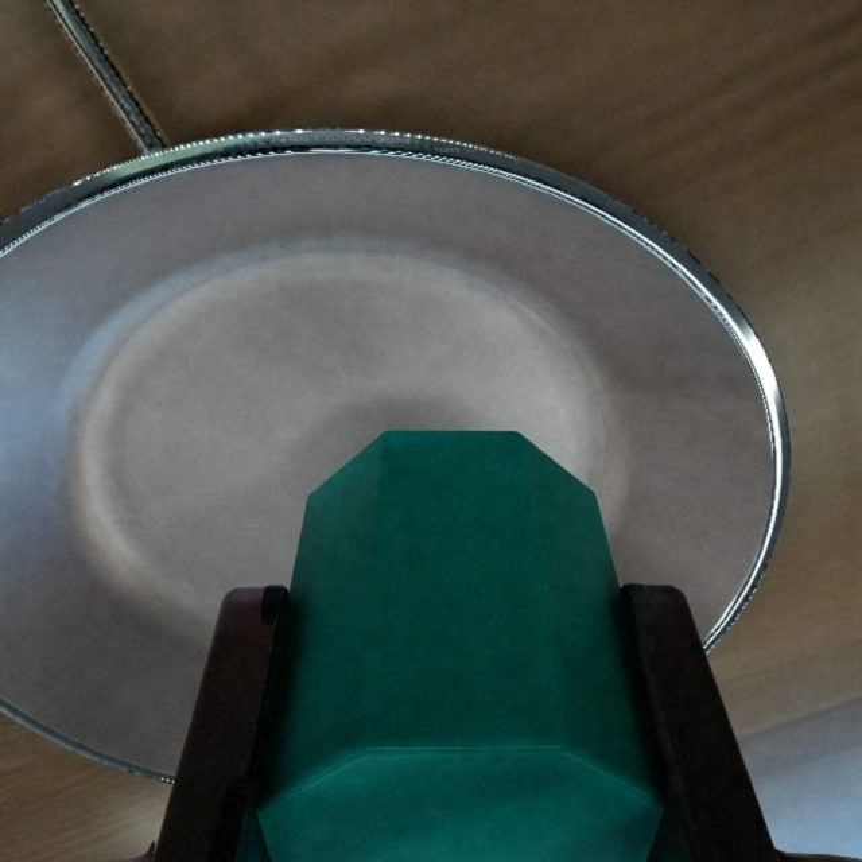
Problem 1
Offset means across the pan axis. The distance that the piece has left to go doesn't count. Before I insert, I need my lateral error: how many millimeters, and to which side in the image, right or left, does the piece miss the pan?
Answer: 14.4 mm, right

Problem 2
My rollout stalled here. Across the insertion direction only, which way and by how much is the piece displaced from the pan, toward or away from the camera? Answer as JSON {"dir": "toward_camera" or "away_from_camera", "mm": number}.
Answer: {"dir": "toward_camera", "mm": 16.4}

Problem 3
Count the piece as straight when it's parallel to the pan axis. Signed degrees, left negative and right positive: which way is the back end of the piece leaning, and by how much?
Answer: -5°

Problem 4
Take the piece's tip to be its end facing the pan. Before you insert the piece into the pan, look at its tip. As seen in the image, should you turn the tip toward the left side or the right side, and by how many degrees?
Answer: The left side, 5 degrees

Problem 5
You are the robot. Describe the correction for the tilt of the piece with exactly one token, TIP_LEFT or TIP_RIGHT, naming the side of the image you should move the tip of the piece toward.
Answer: TIP_LEFT
